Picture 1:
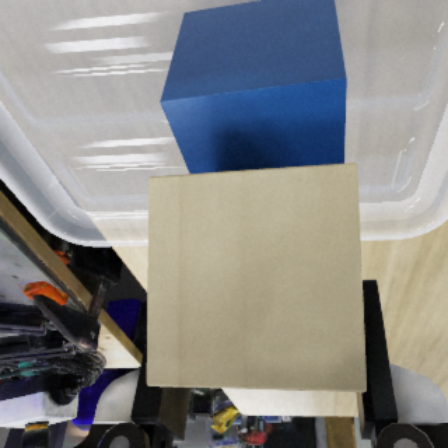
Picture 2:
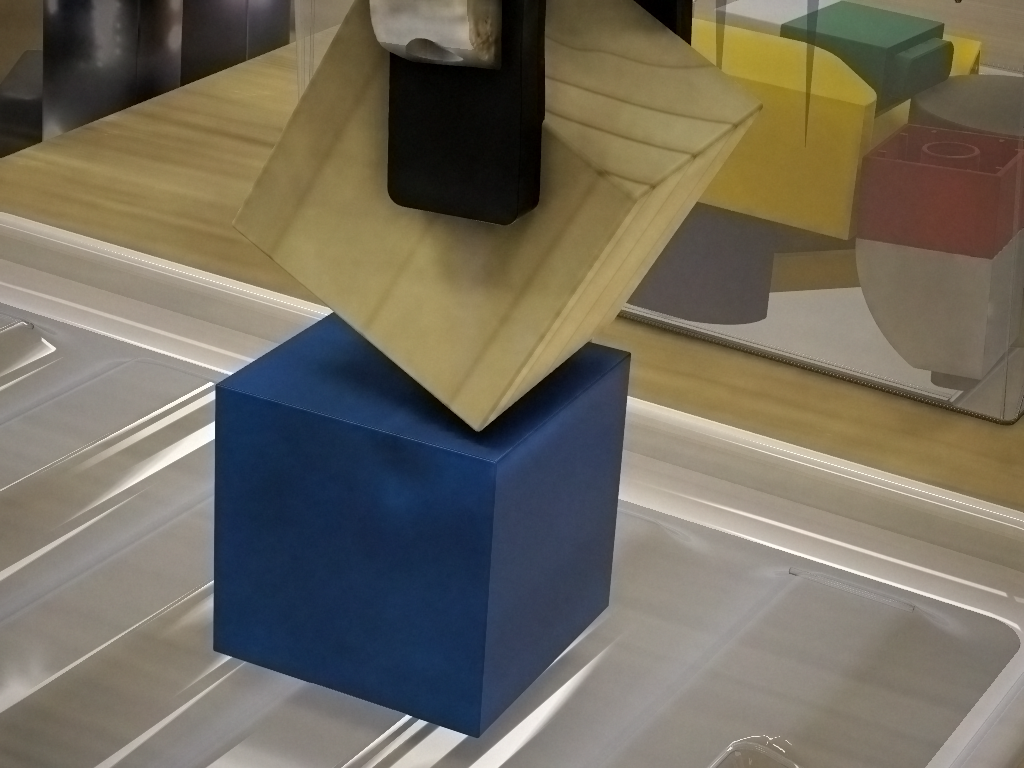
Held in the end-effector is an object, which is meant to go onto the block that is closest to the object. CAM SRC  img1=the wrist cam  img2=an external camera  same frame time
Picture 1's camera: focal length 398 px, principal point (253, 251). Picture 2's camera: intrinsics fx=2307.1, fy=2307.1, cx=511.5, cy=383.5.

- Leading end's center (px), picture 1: (264, 194)
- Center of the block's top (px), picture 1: (263, 160)
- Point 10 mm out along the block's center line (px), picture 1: (262, 183)
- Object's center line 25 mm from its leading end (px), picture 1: (265, 278)
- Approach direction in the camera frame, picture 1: [0.04, -0.83, 0.55]
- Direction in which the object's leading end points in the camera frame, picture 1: [-0.02, -1.00, 0.10]
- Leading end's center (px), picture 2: (429, 276)
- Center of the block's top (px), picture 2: (429, 367)
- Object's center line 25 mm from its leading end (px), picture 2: (498, 166)
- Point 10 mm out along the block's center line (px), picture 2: (432, 312)
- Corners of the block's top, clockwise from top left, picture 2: (212, 384), (371, 285), (634, 351), (497, 463)
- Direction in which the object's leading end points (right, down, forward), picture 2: [-0.46, 0.68, 0.57]
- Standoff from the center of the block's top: 16 mm
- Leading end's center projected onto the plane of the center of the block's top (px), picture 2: (424, 363)
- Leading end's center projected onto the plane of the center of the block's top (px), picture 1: (265, 157)

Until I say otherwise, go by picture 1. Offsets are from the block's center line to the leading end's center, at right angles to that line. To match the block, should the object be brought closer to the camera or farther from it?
Farther

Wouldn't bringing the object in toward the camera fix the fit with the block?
No

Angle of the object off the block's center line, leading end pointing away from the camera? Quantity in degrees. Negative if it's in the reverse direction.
-28.2

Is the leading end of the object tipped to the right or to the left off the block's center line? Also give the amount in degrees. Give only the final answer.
3.0° left

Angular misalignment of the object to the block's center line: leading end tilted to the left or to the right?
Left

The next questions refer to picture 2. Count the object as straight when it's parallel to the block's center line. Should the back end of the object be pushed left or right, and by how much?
Left, 24.1°
